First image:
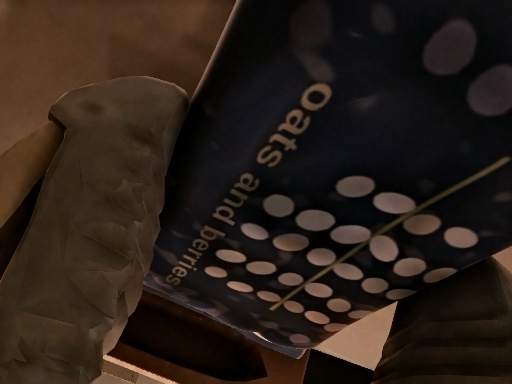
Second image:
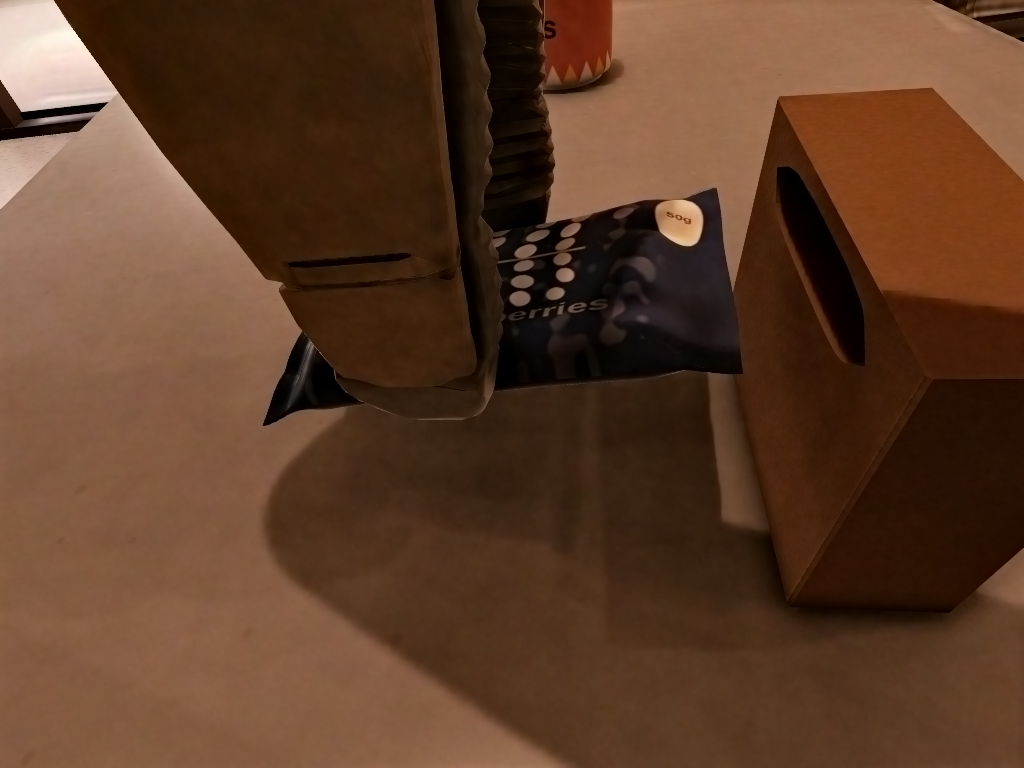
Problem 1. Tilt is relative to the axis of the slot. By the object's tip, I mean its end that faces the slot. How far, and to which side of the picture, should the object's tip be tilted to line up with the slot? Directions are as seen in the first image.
9° to the right
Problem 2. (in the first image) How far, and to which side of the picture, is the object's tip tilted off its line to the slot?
9° to the left
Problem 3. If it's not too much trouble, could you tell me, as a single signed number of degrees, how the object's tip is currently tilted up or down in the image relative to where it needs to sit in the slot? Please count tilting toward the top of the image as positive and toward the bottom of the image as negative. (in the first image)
-10°
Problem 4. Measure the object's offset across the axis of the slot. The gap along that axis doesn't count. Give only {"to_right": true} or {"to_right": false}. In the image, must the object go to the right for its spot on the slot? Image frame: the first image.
{"to_right": false}
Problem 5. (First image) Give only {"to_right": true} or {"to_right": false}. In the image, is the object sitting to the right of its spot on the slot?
{"to_right": true}
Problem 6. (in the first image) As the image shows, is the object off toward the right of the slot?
Yes
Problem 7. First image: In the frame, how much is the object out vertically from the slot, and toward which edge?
4.3 mm, toward the top edge
